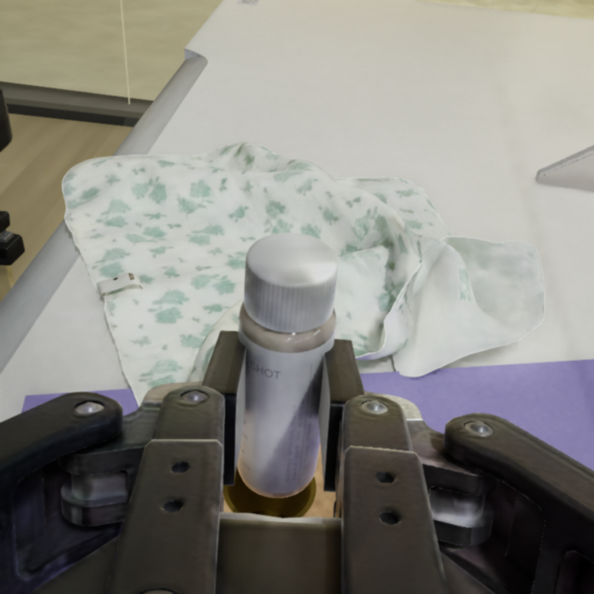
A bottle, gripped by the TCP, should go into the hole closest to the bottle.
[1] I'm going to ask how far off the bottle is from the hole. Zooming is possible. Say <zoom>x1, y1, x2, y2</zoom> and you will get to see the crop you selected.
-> <zoom>40, 224, 410, 594</zoom>
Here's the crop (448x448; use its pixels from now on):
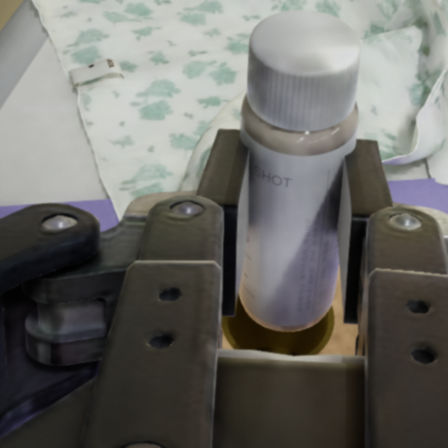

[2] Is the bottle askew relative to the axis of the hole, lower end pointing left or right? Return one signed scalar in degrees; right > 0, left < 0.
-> 1

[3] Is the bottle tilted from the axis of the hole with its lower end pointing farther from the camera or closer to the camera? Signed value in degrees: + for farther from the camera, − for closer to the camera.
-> 1

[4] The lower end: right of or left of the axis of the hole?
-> Right

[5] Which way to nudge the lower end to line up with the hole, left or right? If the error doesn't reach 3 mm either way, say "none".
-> none

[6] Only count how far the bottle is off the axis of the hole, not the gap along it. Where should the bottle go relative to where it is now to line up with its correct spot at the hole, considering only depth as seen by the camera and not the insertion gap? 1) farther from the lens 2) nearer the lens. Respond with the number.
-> 1

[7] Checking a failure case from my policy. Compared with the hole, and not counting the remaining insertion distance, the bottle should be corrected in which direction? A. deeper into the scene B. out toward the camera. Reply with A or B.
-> A

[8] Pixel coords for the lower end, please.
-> x=286, y=293

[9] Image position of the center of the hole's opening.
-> x=277, y=316

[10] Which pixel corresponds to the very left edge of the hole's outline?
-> x=227, y=312

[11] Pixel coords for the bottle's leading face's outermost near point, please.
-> x=283, y=334

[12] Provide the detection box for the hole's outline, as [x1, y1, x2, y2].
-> [226, 275, 328, 361]

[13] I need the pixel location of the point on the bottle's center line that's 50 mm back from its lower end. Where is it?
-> x=297, y=147

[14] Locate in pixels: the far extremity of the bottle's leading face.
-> x=289, y=256

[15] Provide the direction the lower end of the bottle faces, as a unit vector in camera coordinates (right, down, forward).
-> [-0.07, 0.78, 0.63]

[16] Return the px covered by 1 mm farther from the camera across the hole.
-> 3.2

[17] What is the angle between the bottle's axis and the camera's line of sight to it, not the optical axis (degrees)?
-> 36°

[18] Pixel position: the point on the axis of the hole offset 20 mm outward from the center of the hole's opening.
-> x=281, y=267

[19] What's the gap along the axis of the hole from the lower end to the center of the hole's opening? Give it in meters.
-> 0.0137 m

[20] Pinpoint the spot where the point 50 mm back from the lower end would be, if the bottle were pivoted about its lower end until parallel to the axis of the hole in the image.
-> x=299, y=145

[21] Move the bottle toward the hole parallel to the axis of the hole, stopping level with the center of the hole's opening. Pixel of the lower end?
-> x=283, y=326

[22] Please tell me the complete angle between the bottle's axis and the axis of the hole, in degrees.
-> 1°
